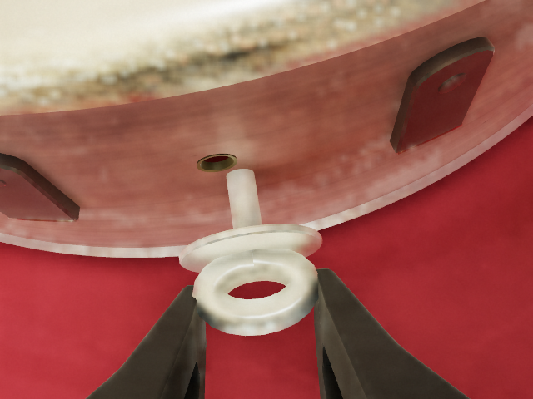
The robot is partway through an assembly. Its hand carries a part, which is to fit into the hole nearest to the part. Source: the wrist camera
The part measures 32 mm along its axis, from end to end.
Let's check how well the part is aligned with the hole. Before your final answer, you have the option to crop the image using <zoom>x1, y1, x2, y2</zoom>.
<zoom>140, 60, 390, 310</zoom>
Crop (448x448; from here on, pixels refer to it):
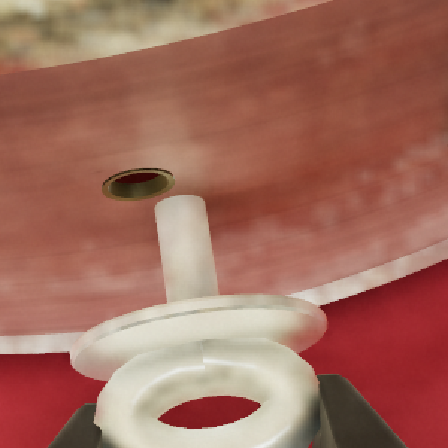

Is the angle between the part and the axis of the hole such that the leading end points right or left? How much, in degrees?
Right, 1°

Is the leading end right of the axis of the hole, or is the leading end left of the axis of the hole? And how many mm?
Right, 4.1 mm

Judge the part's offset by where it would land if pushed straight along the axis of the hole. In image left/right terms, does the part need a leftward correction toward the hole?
Yes

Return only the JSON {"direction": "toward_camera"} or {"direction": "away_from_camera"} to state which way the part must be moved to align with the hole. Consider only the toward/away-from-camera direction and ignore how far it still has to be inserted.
{"direction": "toward_camera"}
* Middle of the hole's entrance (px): [138, 186]
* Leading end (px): [179, 205]
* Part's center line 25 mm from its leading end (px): [211, 427]
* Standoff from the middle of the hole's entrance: 1.3 mm
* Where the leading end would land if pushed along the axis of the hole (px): [177, 194]
